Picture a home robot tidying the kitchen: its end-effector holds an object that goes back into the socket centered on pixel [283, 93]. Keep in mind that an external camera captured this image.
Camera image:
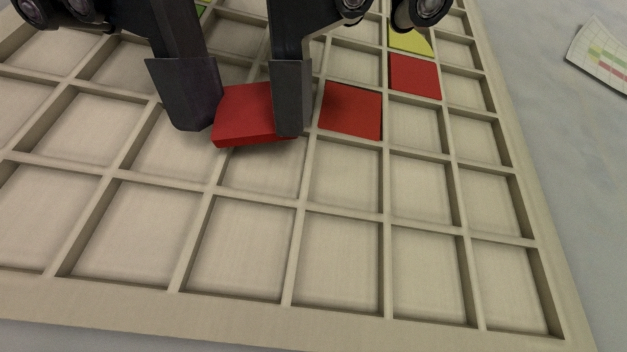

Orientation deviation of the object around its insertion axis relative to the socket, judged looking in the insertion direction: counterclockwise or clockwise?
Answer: counterclockwise
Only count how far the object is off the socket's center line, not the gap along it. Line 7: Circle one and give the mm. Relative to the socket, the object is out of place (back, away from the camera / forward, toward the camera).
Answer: Forward, toward the camera, 15 mm
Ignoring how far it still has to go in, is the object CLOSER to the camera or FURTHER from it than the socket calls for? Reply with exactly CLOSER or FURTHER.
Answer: CLOSER
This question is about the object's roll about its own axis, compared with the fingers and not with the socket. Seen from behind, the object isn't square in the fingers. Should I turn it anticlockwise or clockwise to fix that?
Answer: clockwise
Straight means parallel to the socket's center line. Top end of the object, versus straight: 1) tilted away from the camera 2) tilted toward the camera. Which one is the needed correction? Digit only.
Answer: 2
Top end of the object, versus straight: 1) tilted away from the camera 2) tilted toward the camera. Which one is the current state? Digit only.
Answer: 1
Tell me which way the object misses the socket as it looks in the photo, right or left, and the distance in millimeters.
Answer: Left, 10 millimeters
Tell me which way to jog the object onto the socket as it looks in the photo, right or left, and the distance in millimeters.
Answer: Right, 10 millimeters
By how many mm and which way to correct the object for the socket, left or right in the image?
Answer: 10 mm right
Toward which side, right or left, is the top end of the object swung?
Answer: left
